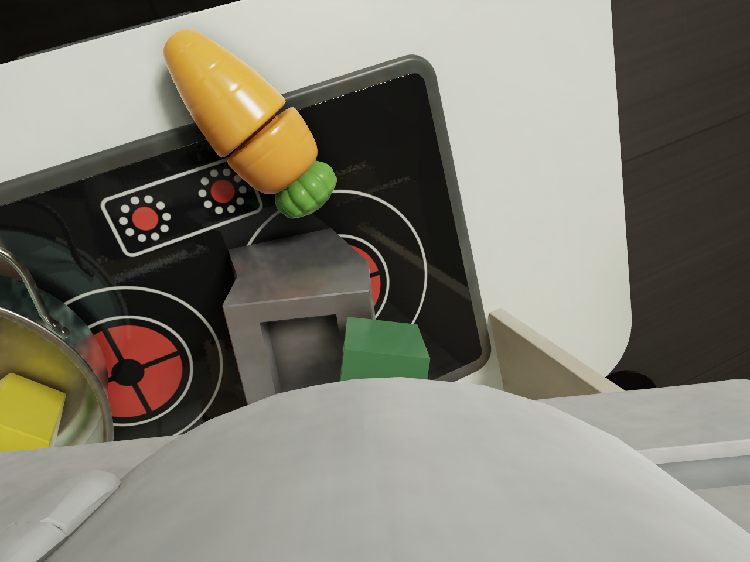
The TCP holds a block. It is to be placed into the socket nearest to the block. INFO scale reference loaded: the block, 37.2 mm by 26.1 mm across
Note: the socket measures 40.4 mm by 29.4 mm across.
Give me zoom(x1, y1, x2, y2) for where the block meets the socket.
zoom(110, 152, 520, 562)
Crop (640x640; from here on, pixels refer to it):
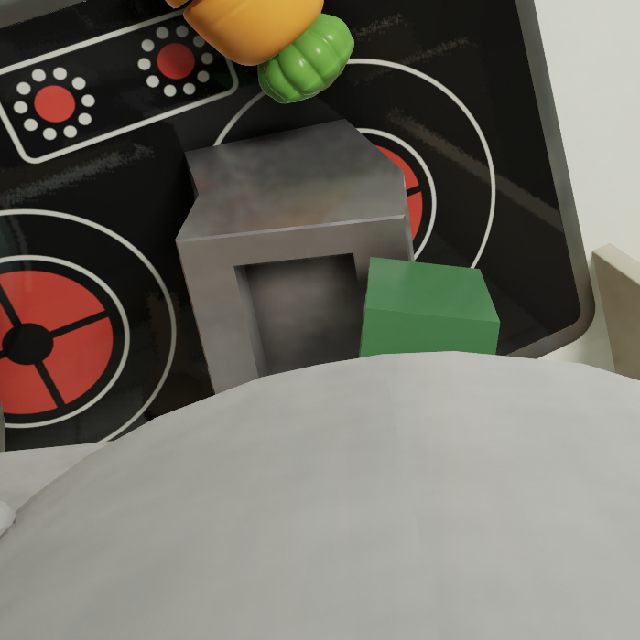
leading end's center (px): x=415, y=337
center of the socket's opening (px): x=306, y=329
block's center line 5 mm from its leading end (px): x=416, y=344
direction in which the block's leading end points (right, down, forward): [-0.03, -0.20, 0.98]
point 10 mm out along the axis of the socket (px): x=302, y=351
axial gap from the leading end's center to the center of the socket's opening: 10.4 mm
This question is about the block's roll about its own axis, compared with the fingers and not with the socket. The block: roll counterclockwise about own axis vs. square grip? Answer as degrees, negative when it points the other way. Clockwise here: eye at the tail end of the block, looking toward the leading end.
-12.2
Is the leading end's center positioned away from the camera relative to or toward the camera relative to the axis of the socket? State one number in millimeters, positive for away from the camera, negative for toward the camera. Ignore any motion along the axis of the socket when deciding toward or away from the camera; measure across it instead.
-6.2
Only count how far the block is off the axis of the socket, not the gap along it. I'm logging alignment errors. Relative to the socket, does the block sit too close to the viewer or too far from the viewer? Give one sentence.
It sits too close to the viewer.
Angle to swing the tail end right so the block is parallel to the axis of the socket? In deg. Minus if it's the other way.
+0.8
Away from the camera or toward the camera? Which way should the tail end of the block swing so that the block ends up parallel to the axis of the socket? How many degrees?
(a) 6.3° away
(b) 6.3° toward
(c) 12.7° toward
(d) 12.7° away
d
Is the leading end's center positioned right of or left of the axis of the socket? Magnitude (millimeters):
right, 26.9 mm
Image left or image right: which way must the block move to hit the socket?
Image left
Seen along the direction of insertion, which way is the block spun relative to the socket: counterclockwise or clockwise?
It's spun clockwise.
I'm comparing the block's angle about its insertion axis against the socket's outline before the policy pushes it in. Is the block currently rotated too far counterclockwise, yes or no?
No.
